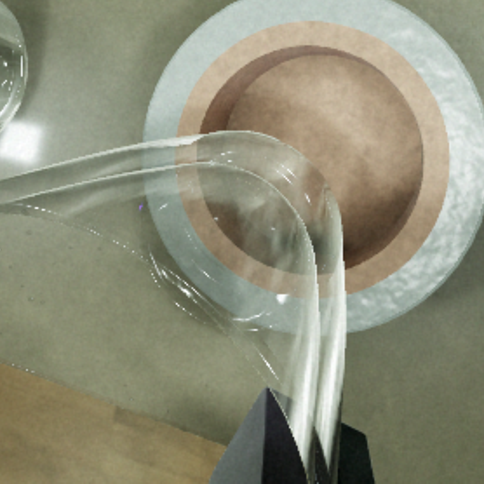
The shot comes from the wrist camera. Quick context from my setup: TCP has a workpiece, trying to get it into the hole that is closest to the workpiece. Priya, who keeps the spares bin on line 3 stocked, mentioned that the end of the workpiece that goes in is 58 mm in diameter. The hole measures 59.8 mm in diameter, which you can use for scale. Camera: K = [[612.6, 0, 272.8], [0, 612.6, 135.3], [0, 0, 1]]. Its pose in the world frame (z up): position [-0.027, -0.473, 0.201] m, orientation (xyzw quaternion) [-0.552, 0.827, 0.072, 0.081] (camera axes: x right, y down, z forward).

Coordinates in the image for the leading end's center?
(249, 218)
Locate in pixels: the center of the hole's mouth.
(305, 160)
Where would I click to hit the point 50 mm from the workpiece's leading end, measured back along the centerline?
(148, 342)
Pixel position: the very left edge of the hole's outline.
(196, 159)
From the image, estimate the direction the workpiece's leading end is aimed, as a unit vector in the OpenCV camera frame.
[0.32, -0.31, 0.90]
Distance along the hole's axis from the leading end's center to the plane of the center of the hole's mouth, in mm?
Can't tell exactly from nearly end-on: probably 4 to 21 mm. A side view would settle it.
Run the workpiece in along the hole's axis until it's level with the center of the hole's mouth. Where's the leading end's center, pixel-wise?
(260, 211)
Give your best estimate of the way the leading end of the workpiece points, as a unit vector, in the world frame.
[0.22, -0.22, -0.95]
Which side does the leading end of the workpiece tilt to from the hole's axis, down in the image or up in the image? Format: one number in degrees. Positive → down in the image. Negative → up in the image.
-16
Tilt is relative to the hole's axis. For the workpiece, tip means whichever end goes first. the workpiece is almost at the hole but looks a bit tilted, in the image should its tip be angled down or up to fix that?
its tip should be angled down.
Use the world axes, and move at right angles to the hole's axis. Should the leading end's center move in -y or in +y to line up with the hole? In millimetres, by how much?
-y, 16.4 mm
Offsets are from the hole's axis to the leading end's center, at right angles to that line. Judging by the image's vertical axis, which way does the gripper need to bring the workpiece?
Up
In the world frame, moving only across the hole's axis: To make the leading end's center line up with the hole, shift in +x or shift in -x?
+x
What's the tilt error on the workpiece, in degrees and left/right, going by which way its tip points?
7° right
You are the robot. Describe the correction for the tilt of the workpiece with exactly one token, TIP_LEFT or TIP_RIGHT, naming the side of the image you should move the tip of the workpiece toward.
TIP_LEFT
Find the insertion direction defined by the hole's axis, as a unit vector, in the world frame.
[0.00, 0.00, -1.00]
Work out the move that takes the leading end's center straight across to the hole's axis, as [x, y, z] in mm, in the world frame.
[7.8, -16.4, 0.0]
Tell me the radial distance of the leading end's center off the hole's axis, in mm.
18.1 mm
